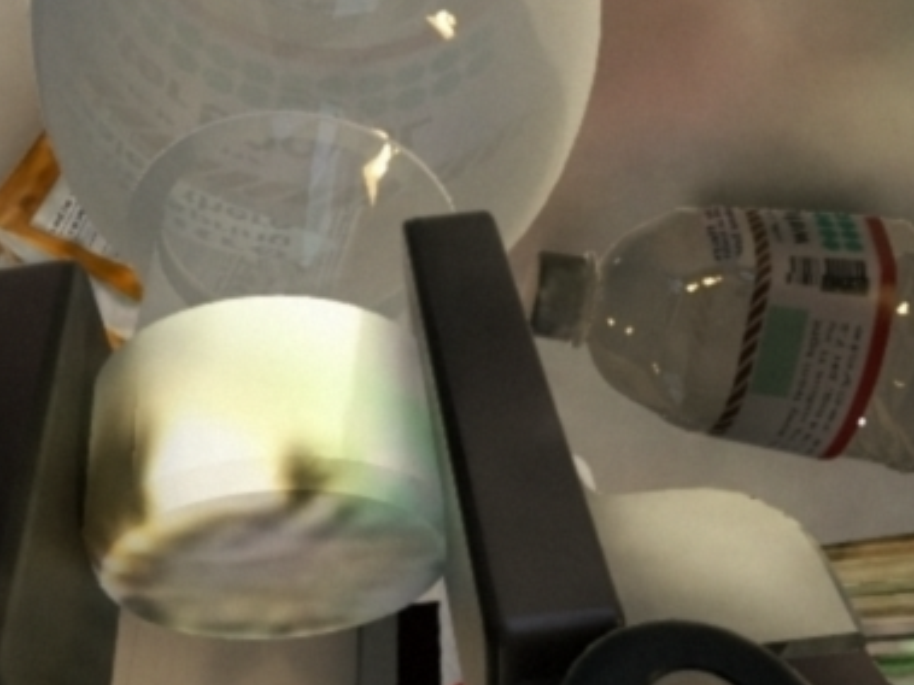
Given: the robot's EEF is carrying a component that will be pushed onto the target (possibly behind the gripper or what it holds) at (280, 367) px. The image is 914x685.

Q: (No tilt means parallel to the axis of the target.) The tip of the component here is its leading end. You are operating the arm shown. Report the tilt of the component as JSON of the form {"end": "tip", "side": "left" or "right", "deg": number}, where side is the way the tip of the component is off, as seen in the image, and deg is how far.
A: {"end": "tip", "side": "left", "deg": 7.3}

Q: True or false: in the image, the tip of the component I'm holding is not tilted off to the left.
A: False

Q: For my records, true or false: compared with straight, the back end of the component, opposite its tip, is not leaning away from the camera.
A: False

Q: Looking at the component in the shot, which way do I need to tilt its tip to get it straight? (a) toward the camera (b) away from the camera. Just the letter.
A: b

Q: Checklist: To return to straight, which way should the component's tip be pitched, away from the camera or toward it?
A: The tip should be pitched 4.1° away from the camera.
